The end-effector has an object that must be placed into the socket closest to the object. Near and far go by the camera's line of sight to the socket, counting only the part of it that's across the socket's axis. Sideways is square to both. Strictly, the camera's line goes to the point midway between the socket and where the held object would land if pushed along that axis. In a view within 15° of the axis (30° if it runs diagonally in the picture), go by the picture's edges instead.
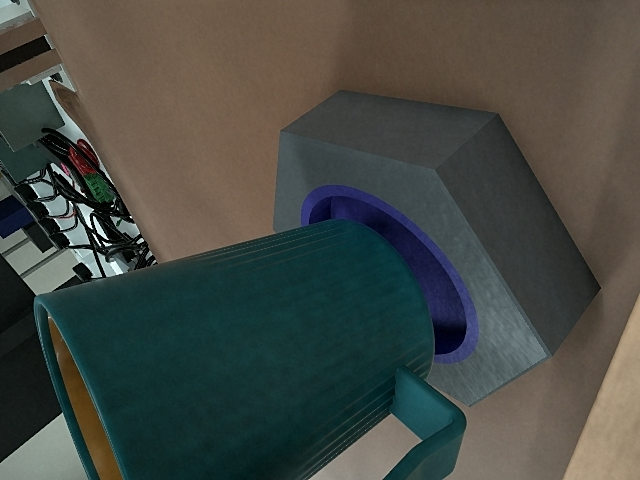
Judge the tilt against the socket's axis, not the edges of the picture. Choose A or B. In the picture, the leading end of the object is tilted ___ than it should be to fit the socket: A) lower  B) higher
A

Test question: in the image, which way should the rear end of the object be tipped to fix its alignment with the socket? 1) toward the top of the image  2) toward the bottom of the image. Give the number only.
2

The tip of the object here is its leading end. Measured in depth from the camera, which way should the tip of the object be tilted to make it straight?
Toward the camera

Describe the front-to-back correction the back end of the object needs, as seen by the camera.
Leaning away from the camera

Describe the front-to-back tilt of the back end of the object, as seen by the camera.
Leaning toward the camera

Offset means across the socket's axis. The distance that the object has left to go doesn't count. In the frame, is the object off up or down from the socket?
down

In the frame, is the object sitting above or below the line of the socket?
Below

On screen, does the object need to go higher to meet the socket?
Yes
